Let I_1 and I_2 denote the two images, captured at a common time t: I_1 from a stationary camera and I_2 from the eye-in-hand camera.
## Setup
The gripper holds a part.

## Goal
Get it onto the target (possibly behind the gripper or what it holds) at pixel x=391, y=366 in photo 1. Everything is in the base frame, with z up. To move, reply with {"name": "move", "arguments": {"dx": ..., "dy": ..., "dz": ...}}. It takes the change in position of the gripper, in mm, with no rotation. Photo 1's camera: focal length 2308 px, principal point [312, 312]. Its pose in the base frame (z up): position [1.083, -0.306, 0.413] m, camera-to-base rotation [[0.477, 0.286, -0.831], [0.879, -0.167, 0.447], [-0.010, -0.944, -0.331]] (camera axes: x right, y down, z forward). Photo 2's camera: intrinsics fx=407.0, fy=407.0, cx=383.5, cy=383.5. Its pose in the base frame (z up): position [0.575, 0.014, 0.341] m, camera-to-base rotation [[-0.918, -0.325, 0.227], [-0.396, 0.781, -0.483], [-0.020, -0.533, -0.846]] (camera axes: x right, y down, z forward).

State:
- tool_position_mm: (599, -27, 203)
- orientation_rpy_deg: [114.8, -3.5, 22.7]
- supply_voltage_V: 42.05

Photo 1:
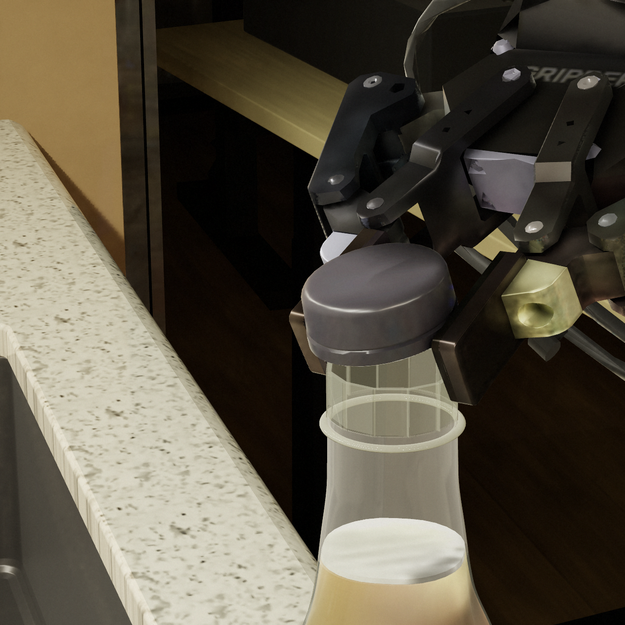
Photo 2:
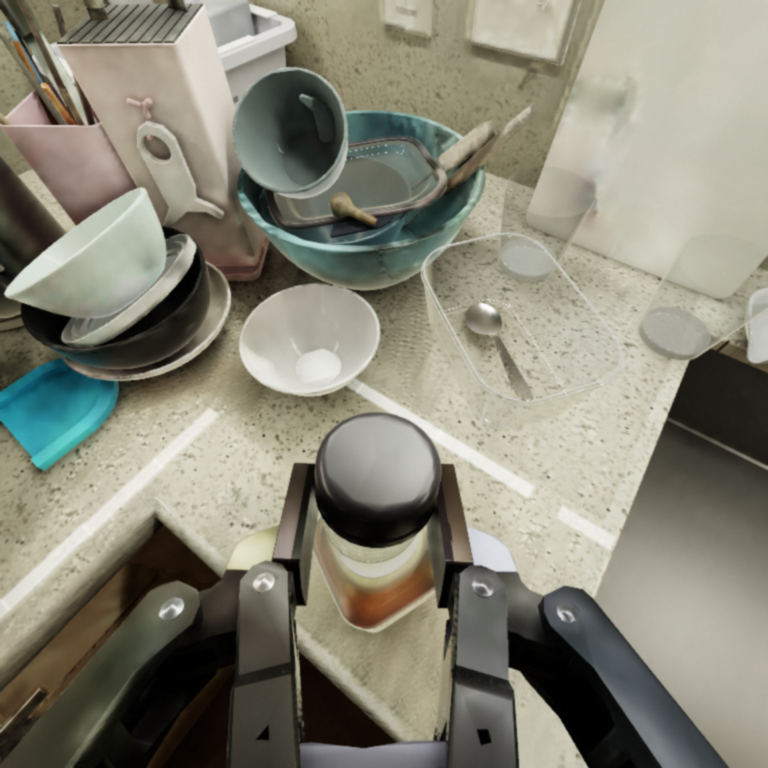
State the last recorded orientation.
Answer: [114.8, -3.5, 22.7]

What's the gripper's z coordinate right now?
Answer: 203 mm
